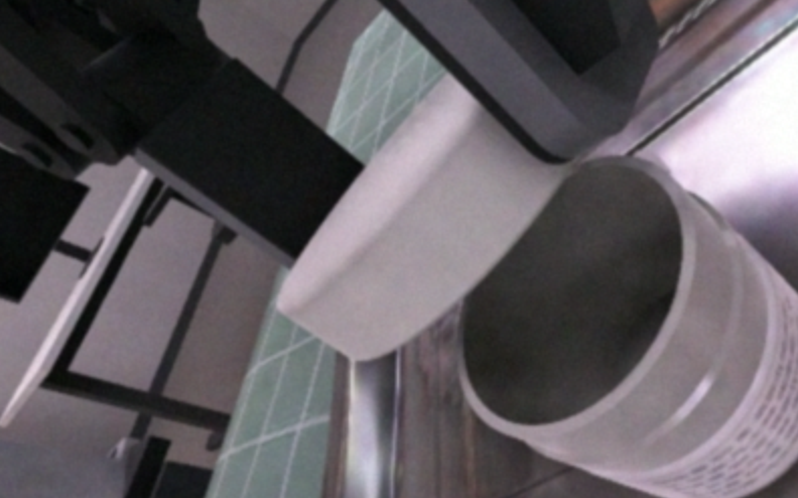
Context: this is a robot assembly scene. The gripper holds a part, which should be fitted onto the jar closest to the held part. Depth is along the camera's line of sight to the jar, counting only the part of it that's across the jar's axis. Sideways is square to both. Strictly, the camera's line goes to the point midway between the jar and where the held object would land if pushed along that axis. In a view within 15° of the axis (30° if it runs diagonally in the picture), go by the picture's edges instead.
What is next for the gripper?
Tilt the part's tail end 7° down in the image and 13° towards the camera, pivoting on its leading end. Move the part 3 mm down in the image and 7 mm towards the camera. Then guide it straight on.
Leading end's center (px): [464, 202]
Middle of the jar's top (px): [556, 286]
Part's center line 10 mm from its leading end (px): [409, 155]
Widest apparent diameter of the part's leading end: 391 px
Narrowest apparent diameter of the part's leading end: 101 px
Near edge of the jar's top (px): [660, 357]
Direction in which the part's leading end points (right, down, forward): [0.70, 0.59, 0.40]
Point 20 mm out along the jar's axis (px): [456, 222]
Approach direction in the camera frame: [0.69, 0.41, 0.59]
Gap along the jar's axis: 17 mm
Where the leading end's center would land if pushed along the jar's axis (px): [543, 255]
